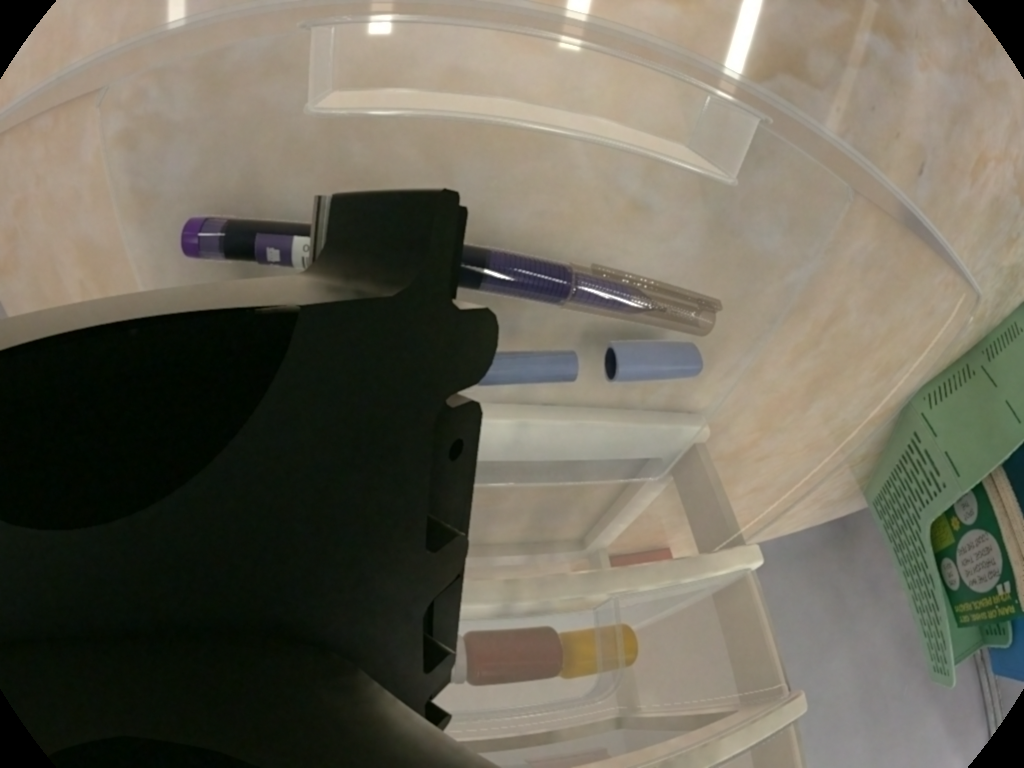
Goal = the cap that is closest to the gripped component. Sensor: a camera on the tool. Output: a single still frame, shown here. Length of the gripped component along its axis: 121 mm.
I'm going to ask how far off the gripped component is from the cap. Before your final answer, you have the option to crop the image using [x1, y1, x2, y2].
[440, 240, 660, 460]
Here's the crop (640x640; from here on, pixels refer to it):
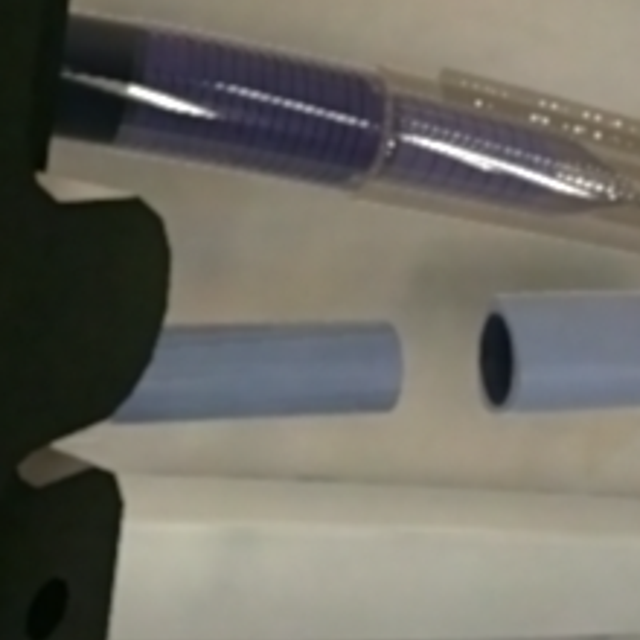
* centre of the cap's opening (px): (496, 359)
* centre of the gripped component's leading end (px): (384, 366)
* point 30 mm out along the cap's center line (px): (209, 371)
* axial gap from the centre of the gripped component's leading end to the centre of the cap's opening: 13 mm
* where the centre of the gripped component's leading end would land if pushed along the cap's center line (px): (513, 361)
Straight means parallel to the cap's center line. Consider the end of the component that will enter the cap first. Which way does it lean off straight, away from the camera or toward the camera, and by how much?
Away from the camera, 7°
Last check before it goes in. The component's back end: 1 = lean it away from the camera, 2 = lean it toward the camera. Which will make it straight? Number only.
1
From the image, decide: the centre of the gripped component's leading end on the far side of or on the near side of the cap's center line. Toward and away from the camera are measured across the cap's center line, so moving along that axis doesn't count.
near side
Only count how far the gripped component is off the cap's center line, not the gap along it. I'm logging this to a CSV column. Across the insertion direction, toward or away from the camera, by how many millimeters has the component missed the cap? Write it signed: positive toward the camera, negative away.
5
